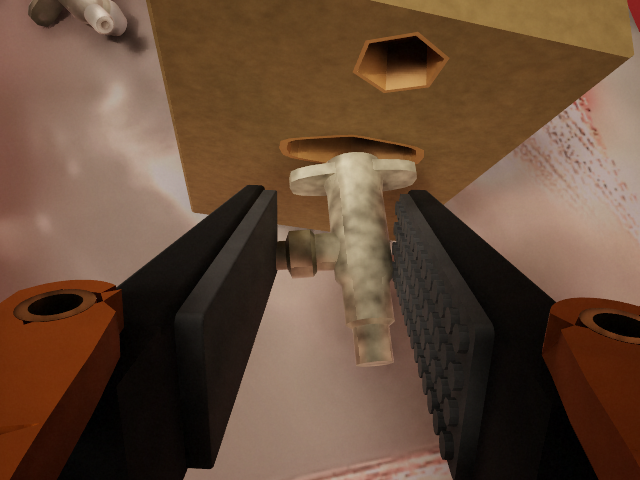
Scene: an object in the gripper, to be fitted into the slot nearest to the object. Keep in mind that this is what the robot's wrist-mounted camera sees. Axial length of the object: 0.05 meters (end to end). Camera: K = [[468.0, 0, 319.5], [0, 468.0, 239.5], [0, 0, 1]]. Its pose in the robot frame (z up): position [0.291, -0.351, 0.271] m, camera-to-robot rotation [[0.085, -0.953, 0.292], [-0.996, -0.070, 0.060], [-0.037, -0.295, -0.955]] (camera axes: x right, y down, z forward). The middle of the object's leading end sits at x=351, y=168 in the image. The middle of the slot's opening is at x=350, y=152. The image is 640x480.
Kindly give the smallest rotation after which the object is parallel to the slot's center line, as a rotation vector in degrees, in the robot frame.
[0, -5, -10]

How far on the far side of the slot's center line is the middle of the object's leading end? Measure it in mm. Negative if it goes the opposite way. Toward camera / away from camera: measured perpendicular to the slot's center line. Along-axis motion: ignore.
0.4

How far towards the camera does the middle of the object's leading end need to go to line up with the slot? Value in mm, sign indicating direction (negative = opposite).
0.4

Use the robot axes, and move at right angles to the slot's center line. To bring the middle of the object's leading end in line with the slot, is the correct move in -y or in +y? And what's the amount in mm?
0.5 mm +y

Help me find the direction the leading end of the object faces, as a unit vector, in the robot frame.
[0.98, 0.17, -0.08]

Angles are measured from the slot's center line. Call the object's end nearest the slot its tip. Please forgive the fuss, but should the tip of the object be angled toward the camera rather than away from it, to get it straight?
Yes
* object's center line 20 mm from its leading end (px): x=360, y=239
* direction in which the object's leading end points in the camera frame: [-0.08, -0.92, 0.37]
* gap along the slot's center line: 4.2 mm
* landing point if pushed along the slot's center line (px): x=352, y=153
